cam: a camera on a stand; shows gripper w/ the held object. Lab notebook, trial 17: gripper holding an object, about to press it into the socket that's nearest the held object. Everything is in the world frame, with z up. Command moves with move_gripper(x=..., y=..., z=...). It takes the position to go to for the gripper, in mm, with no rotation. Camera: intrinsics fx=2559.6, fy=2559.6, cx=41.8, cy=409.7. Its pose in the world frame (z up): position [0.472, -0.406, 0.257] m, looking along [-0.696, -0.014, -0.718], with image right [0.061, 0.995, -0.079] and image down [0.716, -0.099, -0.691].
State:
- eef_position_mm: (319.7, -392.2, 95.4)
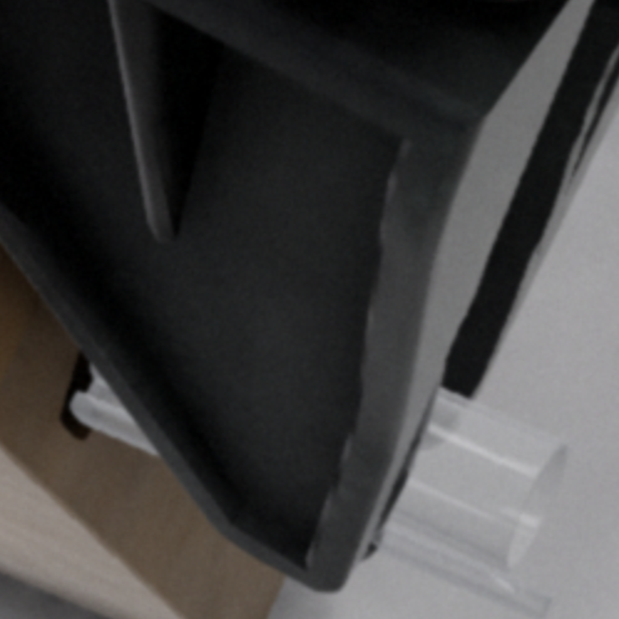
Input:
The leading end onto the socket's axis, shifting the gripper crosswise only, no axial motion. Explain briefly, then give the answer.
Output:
Now at (319.7, -392.2, 95.4)
Move by (-1.0, 0.7, -1.6)
x: 319.7 - 1.0 = 318.7
y: -392.2 + 0.7 = -391.5
z: 95.4 - 1.6 = 93.8
=> move_gripper(x=318.7, y=-391.5, z=93.8)
